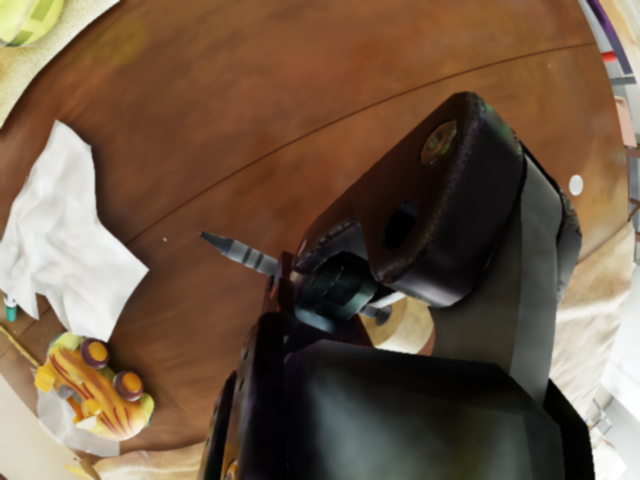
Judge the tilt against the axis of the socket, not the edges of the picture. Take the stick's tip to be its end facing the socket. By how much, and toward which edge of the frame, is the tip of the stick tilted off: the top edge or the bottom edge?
6.1° toward the top edge

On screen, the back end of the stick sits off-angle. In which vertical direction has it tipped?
Down

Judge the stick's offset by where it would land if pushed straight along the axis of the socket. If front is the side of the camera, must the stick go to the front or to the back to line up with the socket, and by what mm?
To the front, 3 mm.
